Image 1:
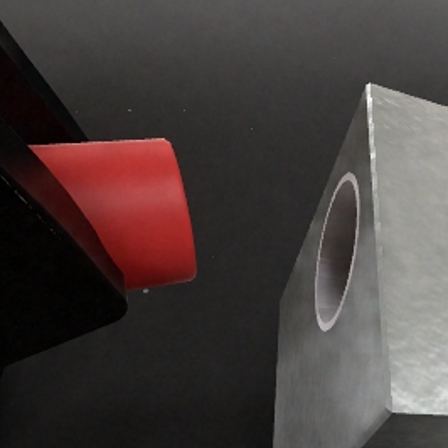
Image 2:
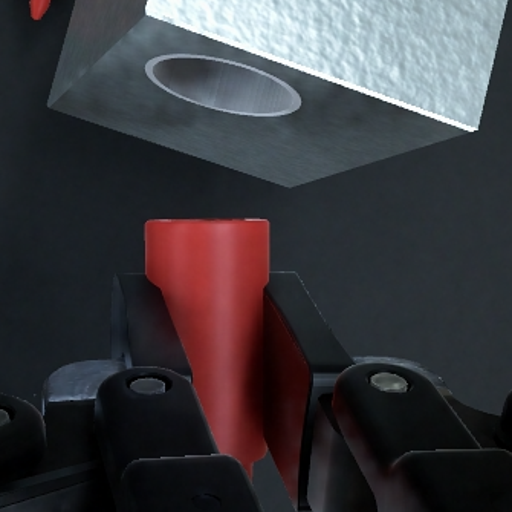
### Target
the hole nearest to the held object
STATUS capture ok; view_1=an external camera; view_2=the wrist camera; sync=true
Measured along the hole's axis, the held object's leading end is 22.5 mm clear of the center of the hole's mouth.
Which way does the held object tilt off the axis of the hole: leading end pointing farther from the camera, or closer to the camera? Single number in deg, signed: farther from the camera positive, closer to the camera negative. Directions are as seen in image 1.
+6
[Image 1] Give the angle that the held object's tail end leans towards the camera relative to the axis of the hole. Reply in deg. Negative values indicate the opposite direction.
+6
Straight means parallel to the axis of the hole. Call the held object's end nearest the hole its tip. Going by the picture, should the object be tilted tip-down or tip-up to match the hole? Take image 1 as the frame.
tip-down
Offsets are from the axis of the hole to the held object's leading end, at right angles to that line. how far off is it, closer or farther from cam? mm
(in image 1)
closer, 5 mm
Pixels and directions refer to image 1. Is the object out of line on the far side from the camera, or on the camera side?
On the camera side, 5 mm.
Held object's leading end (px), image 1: [181, 210]
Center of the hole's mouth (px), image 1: [335, 251]
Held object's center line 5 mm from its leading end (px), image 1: [139, 215]
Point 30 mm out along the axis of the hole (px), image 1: [118, 215]
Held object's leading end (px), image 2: [206, 219]
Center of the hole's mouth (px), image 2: [222, 86]
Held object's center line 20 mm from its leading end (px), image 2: [207, 348]
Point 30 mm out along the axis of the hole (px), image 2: [175, 266]
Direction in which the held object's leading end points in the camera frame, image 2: [-0.01, -1.00, -0.09]
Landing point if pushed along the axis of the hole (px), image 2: [241, 82]
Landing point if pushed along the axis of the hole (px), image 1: [344, 240]
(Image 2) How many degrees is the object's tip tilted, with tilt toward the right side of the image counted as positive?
-15°
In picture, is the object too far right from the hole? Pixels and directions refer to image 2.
Yes
